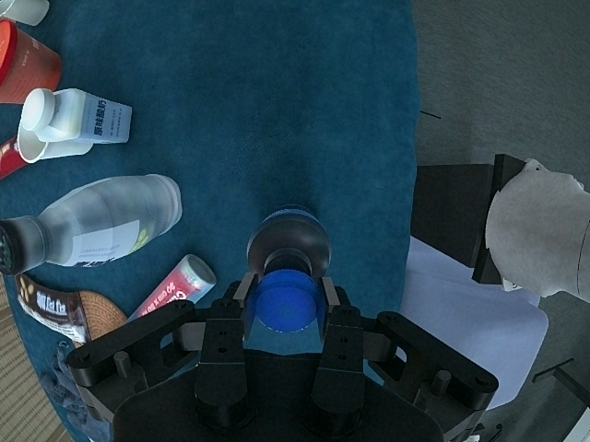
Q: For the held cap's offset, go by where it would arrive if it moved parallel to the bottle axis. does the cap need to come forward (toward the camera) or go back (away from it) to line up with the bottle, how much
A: forward, 6.8 mm

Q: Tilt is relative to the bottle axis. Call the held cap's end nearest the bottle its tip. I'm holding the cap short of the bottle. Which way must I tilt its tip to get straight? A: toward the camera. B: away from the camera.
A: B

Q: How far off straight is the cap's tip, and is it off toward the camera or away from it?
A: 7°, toward the camera
